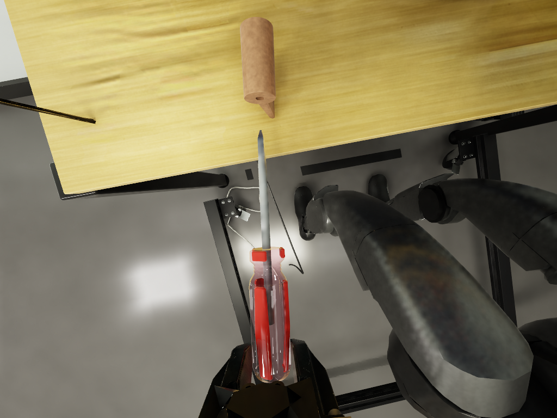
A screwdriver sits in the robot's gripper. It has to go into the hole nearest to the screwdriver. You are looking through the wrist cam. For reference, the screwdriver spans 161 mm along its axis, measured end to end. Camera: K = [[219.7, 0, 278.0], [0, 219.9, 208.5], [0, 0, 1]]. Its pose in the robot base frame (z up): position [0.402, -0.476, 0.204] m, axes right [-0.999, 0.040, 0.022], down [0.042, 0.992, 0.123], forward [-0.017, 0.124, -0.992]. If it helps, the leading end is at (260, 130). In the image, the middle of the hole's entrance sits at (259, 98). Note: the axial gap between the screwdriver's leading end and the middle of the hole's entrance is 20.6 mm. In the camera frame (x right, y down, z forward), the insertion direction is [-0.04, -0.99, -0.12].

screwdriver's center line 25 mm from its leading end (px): (262, 166)
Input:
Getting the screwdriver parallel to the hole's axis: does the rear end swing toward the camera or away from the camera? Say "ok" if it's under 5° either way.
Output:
away
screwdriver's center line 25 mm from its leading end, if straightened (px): (262, 167)
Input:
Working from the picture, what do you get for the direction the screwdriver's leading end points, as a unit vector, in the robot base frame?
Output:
[0.01, -0.99, -0.17]
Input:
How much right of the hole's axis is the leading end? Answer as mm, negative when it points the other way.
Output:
-0.6
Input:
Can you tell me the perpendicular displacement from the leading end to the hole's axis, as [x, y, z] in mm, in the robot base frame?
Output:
[-0.6, 0.0, 0.1]
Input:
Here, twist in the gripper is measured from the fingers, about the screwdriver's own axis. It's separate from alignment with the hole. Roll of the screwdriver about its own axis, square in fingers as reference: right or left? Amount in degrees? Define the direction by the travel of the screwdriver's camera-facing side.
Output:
Can't tell exactly from this view: probably between 54° left and 10° right. A closer look or another angle would help.
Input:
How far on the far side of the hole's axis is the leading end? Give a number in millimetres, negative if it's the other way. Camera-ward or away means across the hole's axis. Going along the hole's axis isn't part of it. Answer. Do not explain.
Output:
0.1
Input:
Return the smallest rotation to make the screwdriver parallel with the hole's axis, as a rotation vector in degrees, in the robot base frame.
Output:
[-10, 0, -1]
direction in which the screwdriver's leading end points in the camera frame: [-0.05, -1.00, 0.05]
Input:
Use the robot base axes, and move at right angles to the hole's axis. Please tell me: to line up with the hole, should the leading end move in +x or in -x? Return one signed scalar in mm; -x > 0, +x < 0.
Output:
0.6
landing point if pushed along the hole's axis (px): (259, 98)
